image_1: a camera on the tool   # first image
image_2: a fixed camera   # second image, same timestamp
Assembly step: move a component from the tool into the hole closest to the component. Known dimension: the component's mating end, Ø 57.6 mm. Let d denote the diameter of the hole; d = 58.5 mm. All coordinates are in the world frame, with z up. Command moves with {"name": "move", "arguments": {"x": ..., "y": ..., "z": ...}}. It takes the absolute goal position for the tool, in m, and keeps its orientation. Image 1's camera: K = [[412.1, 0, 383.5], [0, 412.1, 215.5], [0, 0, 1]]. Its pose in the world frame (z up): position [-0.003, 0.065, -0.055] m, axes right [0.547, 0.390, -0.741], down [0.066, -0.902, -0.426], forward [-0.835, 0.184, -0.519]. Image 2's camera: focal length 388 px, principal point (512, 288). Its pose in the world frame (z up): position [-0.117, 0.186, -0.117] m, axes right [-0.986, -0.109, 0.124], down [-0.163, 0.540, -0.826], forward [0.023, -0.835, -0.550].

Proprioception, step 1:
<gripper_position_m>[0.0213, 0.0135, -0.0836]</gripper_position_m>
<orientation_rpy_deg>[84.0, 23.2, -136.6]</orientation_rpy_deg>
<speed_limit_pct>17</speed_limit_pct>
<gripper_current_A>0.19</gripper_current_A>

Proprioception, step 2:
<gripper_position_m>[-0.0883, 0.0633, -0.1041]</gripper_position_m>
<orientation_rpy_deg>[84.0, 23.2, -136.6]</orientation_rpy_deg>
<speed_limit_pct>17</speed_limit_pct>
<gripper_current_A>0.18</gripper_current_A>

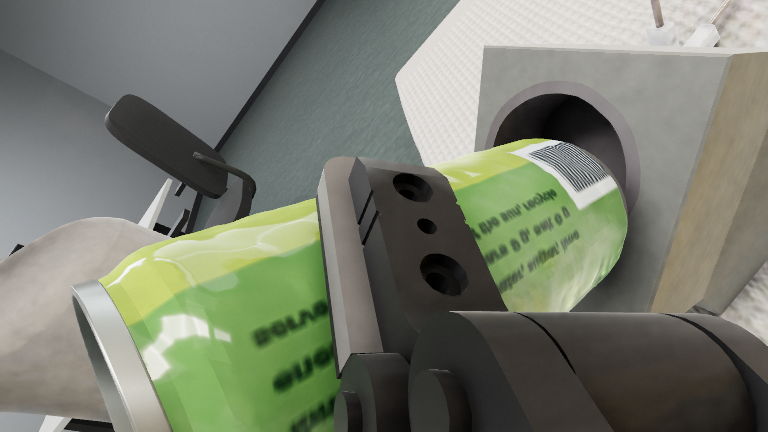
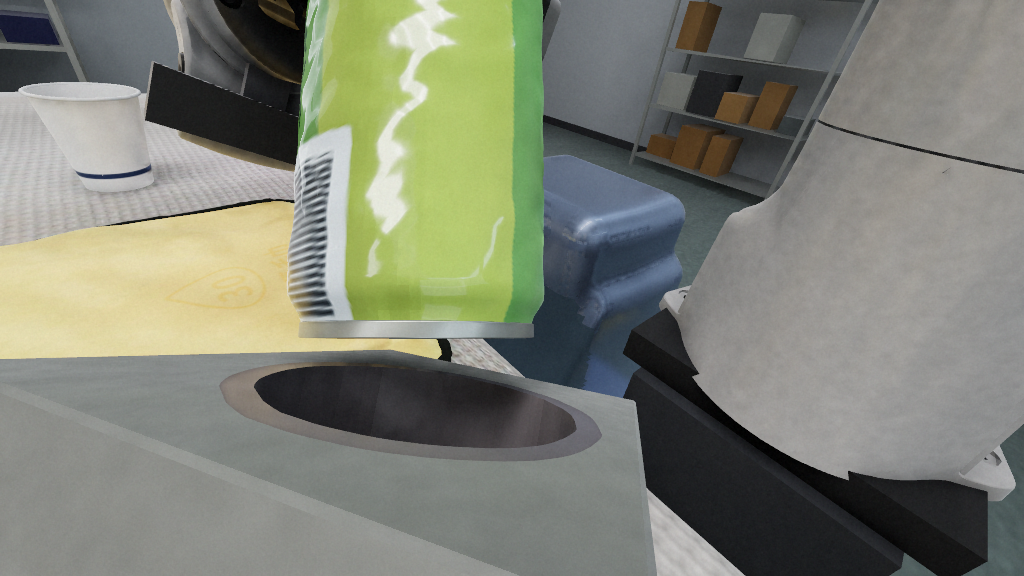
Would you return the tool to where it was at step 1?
{"name": "move", "arguments": {"x": 0.0213, "y": 0.0135, "z": -0.0836}}
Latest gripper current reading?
0.18 A
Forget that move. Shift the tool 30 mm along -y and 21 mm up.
{"name": "move", "arguments": {"x": -0.0883, "y": 0.0333, "z": -0.0831}}
